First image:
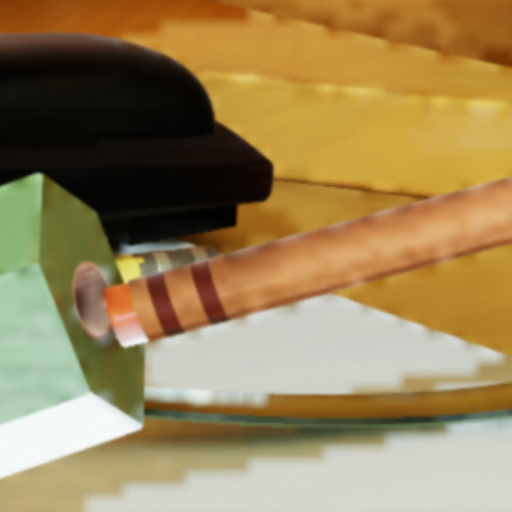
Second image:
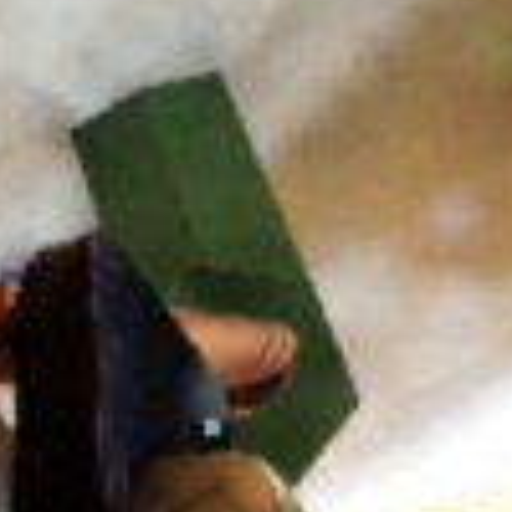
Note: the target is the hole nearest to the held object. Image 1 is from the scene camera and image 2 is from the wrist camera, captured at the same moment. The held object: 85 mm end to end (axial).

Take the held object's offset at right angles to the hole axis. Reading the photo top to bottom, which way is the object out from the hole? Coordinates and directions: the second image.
Toward the top

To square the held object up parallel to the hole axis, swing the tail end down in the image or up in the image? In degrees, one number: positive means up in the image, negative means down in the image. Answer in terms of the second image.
-1

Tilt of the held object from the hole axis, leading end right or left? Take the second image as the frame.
Right

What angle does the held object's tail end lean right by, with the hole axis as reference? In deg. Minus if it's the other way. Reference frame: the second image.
-16

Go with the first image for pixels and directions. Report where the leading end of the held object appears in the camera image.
[110, 319]

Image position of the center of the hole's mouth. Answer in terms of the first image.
[93, 300]

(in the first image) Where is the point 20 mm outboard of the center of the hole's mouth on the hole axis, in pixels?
[259, 240]

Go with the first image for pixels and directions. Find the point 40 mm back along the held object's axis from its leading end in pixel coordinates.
[466, 221]

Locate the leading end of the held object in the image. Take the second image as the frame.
[253, 354]

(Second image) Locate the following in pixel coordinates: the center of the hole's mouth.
[236, 380]

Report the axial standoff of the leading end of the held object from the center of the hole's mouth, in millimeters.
2.0 mm

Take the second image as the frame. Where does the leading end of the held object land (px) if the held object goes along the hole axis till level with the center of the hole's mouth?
[253, 354]

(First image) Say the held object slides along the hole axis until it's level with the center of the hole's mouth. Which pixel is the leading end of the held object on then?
[93, 325]

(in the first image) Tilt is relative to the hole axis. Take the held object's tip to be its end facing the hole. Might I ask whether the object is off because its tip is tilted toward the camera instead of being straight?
Yes
